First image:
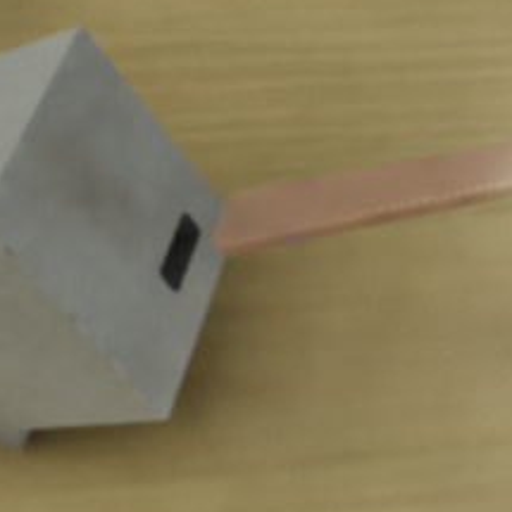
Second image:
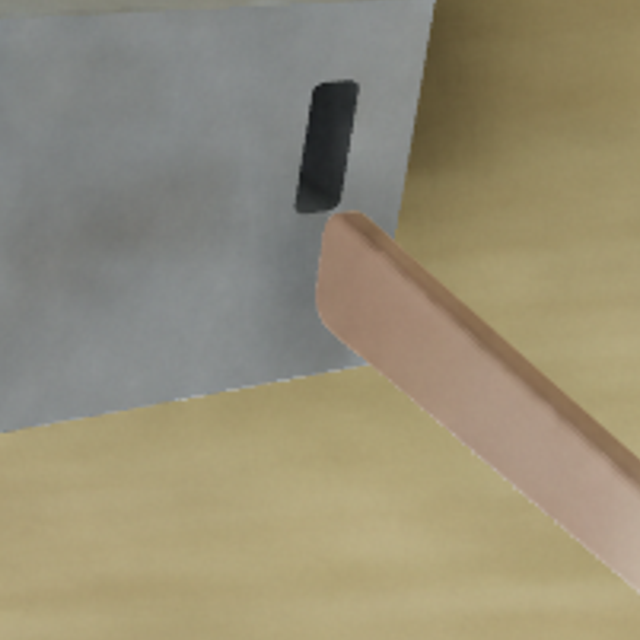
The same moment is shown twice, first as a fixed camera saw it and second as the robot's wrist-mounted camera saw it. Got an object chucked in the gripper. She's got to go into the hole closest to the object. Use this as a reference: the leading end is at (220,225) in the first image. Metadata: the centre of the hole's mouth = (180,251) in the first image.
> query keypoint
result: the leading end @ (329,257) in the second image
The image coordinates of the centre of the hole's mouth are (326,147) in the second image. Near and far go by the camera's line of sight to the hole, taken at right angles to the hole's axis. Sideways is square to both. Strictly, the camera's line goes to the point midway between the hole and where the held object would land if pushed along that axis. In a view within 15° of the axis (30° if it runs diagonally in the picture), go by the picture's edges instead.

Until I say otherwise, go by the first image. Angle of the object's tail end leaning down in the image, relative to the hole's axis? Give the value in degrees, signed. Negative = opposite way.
0
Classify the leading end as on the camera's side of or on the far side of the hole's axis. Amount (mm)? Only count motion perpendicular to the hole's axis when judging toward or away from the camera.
camera's side, 8.5 mm
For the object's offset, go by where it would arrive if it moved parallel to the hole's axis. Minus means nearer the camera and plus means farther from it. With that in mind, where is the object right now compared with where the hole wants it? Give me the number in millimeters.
-8.5 mm
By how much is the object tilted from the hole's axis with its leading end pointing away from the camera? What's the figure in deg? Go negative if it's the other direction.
0
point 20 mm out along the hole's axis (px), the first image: (281,233)
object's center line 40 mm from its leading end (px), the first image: (463,177)
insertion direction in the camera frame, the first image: [-0.75, 0.17, 0.64]
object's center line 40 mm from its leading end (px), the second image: (597,489)
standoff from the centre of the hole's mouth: 14.7 mm
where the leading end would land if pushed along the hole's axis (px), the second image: (254,192)
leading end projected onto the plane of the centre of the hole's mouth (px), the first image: (147,239)
